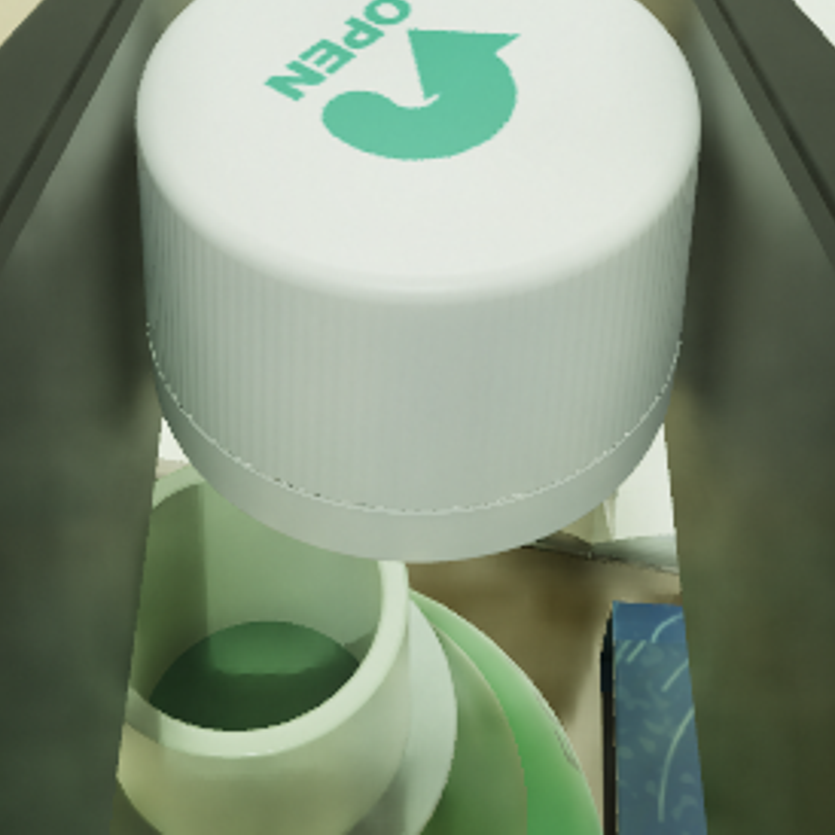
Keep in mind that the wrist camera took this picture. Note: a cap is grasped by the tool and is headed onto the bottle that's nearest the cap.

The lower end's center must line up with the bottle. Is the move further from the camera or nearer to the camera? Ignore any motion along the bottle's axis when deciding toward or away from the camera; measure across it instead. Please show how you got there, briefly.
Lower end at [412, 344], bottle at [242, 594]
Gap along the axis ≈ 34.2 mm
Pushed straight on, it lands at [412, 621]
Its miss has a component of 41.0 px nearer to the camera
Scale that way ≈ 12.27 px/mm
Offset = 41.0 / 12.27 = 3.3 mm
Answer: further
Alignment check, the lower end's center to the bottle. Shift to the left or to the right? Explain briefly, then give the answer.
Lower end at [412, 344], bottle at [242, 594]
Gap along the axis ≈ 34.2 mm
Pushed straight on, it lands at [412, 621]
Its miss has a component of 167.3 px to the right
Scale that way ≈ 13.38 px/mm
Offset = 167.3 / 13.38 = 12.5 mm
Answer: left
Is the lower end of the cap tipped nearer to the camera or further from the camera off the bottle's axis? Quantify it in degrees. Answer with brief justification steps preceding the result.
Lower end at [412, 344]
20 mm back along its center line: [417, 90]
If it were straight, that would be at [412, 112]
The difference has a component of 22.5 px further from the camera
At about 13.75 px/mm, that's 22.5 / 13.75 = 1.6 mm
Its tail end leans asin(1.6 / 20) = 5° that way, so its lower end points nearer to the camera
Answer: nearer, 5 degrees
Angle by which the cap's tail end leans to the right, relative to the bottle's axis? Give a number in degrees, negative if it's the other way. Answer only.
+1
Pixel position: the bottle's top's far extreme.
[237, 450]
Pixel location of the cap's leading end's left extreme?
[153, 361]
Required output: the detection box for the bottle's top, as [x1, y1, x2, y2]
[74, 450, 411, 760]
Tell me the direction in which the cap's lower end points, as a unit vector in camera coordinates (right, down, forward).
[0.01, 0.76, 0.65]
